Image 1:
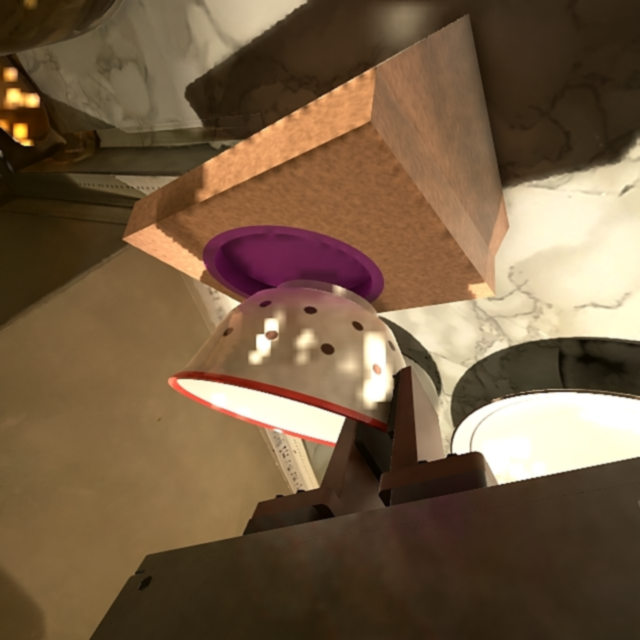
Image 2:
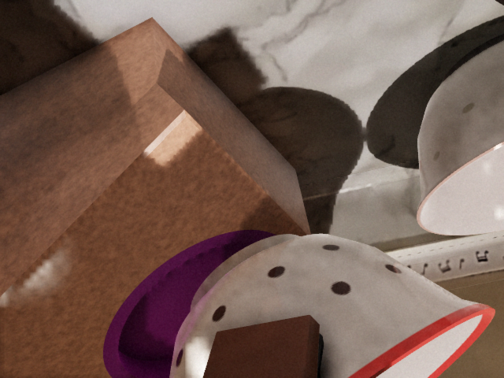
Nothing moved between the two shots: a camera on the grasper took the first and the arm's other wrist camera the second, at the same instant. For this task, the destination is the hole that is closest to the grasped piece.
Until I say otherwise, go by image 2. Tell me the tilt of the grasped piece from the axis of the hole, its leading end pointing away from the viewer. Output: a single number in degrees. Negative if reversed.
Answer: -6

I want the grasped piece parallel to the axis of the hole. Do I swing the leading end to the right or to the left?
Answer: left

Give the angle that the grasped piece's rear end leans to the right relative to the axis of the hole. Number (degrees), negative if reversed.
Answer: -4

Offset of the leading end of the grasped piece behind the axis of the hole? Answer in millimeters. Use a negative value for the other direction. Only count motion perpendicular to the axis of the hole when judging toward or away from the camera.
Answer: -10

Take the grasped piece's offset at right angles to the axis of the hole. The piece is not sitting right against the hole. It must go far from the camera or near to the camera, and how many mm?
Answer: Far from the camera, by 10 mm.
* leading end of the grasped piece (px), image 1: (325, 307)
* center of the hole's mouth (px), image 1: (293, 278)
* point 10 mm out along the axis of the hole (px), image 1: (290, 296)
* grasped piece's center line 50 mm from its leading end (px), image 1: (298, 401)
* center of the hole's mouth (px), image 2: (210, 314)
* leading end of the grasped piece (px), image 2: (252, 283)
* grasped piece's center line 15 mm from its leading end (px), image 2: (272, 313)
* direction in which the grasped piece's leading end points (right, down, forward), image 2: [-0.50, -0.63, 0.59]
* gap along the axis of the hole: 6 mm
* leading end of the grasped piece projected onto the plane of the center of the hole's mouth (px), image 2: (244, 272)
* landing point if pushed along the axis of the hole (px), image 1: (327, 296)

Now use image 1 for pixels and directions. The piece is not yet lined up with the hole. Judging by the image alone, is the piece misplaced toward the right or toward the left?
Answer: Toward the right

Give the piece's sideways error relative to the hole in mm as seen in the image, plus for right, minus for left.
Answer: +18 mm
